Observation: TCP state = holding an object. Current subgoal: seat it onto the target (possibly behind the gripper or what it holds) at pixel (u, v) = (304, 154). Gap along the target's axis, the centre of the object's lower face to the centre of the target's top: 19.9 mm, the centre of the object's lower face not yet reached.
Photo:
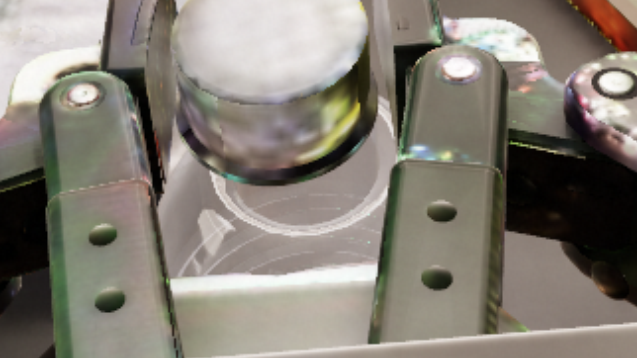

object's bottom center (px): [277, 106]
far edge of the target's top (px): [295, 75]
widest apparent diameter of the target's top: 213 px
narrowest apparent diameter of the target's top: 167 px
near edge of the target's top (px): [314, 244]
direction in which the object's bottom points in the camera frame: [0.07, 0.73, 0.68]
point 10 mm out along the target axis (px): [301, 116]
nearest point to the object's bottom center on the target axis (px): [297, 76]
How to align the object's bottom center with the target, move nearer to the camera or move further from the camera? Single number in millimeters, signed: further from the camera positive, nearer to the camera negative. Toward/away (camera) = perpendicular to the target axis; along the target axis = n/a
+5.9
